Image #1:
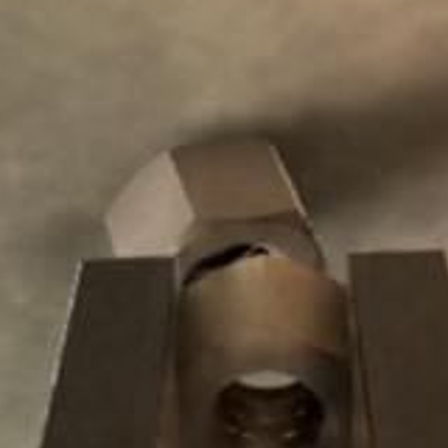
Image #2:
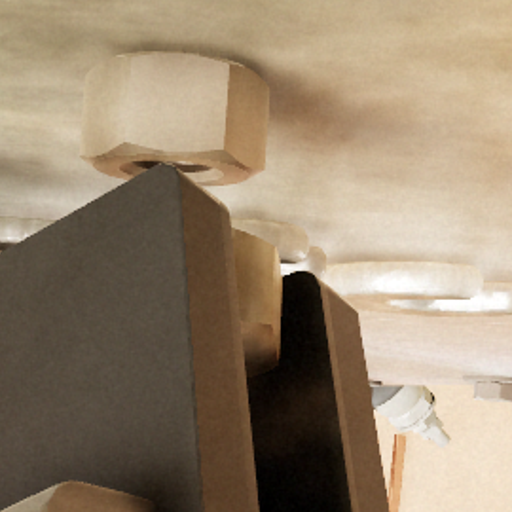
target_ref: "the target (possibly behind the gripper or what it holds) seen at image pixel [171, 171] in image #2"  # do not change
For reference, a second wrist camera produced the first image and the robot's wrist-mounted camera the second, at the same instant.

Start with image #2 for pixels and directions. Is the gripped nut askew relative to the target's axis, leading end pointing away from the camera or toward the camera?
away
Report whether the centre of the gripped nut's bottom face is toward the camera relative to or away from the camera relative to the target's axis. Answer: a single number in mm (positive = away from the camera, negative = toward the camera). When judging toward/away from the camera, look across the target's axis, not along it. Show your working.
Image #2: leading end at (195, 264), target at (171, 171)
Image #1: leading end at (266, 340), target at (232, 284)
Let g be the gap along the axis, d the offset away from image #2's camera, and s the offset to the right in image #2
s ≈ 2.6 mm
In image #2 it looks 7.7 mm out along the axis: 0.98 g + 0.19 d = 7.7
In image #1 it looks 0.8 mm across the axis (right is positive): 0.6 d + 0.8 s = 0.8
Solving: g = 8.3 mm, d = -2.1 mm
Answer: -2.1
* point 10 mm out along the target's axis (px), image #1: (273, 387)
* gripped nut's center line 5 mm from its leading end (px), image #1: (266, 386)
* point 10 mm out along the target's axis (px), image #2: (163, 285)
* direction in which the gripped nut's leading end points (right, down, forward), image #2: [0.08, -0.87, 0.49]
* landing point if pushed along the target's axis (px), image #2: (202, 168)
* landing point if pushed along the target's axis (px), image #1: (232, 255)
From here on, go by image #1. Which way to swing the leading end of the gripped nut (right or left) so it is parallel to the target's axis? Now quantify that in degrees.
left, 13°
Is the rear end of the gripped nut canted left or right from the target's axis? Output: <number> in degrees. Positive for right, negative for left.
-13
